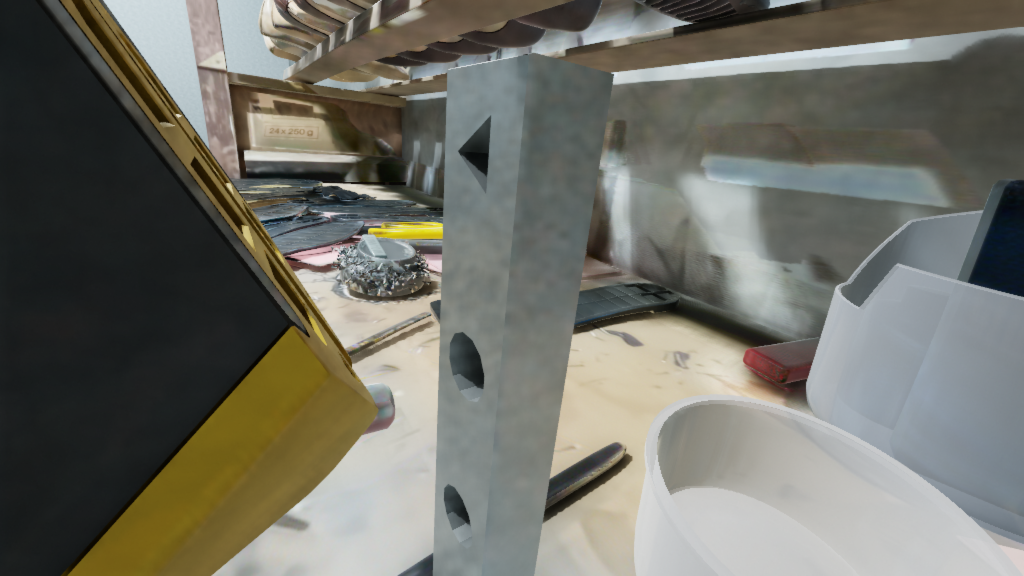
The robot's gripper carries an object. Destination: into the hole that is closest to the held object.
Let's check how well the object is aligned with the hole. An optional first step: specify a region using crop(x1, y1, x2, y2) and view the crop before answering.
crop(370, 310, 550, 490)
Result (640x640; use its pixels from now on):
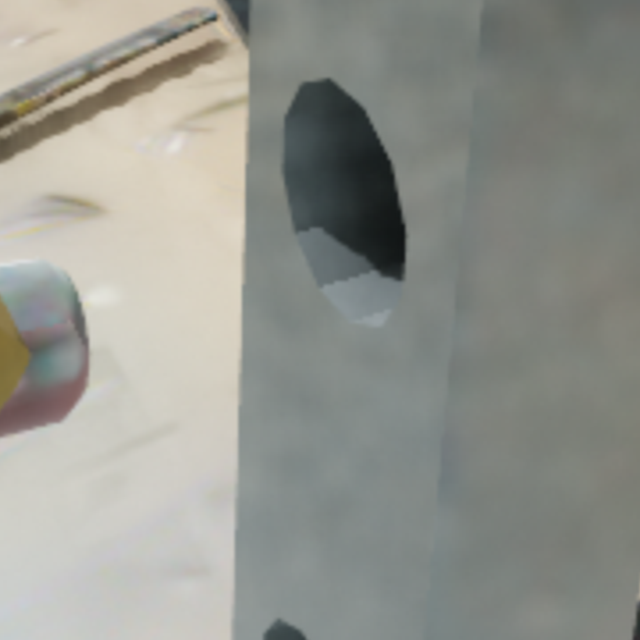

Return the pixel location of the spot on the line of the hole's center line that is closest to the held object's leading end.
[67, 277]

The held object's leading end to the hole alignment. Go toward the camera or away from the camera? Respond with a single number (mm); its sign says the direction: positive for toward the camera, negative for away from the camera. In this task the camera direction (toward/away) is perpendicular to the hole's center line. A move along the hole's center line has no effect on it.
+3

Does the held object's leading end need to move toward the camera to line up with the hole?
Yes

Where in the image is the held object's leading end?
[66, 334]

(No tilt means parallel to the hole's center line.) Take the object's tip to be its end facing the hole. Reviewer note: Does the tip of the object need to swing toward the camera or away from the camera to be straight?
The tip needs to swing 3.1° toward the camera.

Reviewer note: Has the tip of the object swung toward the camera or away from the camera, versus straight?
The tip has swung 3.1° away from the camera.

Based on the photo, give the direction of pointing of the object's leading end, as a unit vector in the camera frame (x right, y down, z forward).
[0.80, -0.05, 0.60]

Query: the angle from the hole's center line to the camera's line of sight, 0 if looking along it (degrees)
64.4°

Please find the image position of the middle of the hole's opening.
[339, 201]

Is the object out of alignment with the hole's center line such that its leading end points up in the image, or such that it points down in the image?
Down

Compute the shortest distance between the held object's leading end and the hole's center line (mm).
4 mm
